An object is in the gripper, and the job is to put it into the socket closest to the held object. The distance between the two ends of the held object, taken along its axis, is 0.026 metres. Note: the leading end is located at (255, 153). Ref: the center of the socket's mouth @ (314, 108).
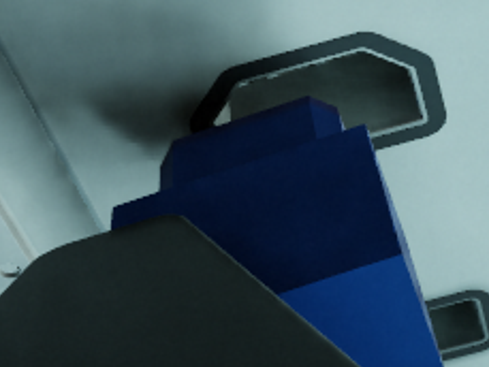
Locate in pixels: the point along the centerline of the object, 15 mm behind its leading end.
(266, 262)
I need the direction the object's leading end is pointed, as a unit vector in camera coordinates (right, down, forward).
[-0.09, -0.40, 0.91]
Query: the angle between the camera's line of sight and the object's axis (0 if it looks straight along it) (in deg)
33 degrees
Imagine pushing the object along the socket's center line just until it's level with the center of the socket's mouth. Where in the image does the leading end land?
(251, 119)
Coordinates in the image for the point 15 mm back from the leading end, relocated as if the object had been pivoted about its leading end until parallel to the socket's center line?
(270, 289)
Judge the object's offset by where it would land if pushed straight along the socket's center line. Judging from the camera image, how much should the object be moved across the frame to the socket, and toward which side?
6.0 mm toward the right
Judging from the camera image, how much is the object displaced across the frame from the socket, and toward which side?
6.0 mm toward the left
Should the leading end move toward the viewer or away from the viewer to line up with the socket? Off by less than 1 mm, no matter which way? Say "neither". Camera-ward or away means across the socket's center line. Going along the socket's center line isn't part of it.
neither
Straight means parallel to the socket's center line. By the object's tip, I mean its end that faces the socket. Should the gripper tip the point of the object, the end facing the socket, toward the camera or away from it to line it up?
Toward the camera
